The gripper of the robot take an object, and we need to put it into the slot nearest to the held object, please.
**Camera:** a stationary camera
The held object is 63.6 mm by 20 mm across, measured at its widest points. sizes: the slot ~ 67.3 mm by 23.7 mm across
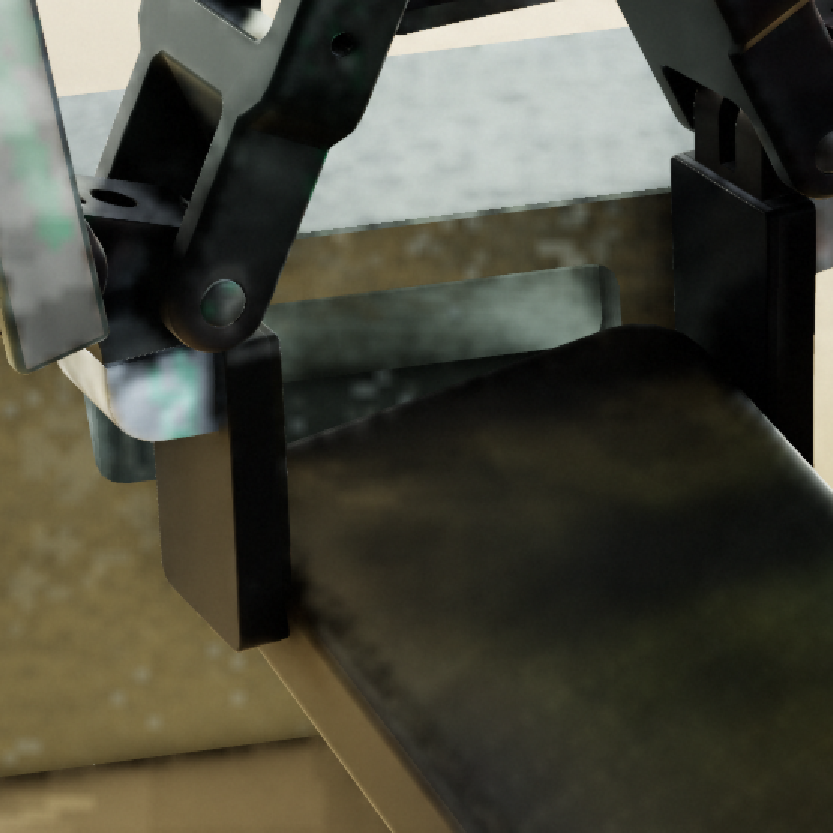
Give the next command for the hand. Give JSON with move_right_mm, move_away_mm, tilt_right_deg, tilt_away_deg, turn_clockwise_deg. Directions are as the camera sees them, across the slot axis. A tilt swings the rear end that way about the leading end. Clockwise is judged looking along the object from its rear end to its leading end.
{"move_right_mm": -8.5, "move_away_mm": -1.7, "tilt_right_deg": -19, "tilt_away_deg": -7, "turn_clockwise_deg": -1}
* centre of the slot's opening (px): (355, 375)
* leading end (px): (440, 441)
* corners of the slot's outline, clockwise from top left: (72, 329), (620, 260), (627, 419), (96, 487)
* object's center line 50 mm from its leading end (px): (651, 698)
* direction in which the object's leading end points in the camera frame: [-0.44, -0.52, 0.73]
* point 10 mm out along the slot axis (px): (364, 420)
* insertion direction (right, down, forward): [-0.10, -0.52, 0.85]
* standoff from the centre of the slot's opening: 15 mm
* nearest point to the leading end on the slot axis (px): (369, 445)
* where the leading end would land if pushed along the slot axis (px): (424, 371)
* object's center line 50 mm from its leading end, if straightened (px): (501, 705)
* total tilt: 20.4°
